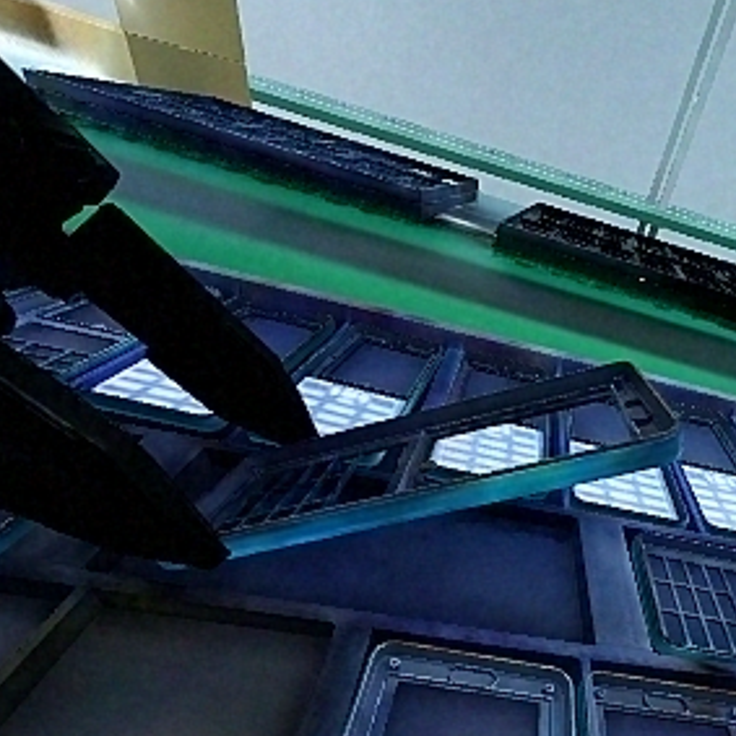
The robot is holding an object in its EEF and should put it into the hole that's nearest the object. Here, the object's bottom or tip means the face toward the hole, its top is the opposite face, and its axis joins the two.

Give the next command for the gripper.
Tilt the object's top 25° right and 12° toward the camera, pivoting on its bottom. Shift the object 9.7 mm left and 4.3 mm away from the camera. Then guide it straight in.
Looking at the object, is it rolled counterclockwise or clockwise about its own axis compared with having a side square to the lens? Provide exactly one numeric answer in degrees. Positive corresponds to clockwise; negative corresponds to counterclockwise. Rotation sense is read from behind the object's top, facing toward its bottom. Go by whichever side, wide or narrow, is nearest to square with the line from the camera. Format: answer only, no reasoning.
20
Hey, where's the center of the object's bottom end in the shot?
[420, 470]
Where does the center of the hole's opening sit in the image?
[384, 536]
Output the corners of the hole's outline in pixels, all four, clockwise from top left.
[73, 569], [205, 444], [580, 515], [597, 645]
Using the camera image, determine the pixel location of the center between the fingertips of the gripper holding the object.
[280, 501]
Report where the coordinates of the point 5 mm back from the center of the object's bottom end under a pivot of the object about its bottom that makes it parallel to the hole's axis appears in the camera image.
[421, 455]
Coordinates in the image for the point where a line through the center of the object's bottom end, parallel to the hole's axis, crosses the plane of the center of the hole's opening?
[414, 547]
